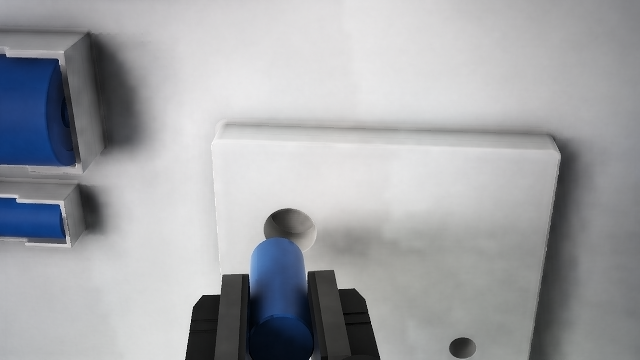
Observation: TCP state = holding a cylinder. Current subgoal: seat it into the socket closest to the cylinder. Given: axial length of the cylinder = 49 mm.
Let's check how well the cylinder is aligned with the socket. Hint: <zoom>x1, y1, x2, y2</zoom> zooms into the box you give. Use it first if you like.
<zoom>160, 100, 420, 360</zoom>
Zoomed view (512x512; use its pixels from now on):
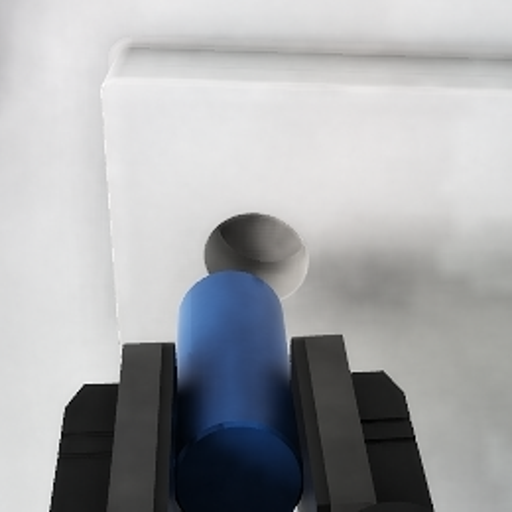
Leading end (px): [230, 318]
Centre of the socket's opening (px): [255, 259]
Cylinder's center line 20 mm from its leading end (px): [233, 376]
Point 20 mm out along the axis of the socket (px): [240, 327]
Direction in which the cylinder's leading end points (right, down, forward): [-0.07, -0.30, 0.95]
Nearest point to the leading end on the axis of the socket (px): [242, 318]
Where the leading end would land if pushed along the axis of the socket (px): [244, 259]
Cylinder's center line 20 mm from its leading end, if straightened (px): [212, 396]

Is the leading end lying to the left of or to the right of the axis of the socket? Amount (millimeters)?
2 mm left

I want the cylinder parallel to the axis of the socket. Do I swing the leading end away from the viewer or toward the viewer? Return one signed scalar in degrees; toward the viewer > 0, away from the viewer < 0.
+11

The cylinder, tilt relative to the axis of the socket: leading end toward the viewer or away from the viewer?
Away

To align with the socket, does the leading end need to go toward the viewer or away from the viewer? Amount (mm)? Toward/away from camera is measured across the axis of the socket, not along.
0 mm
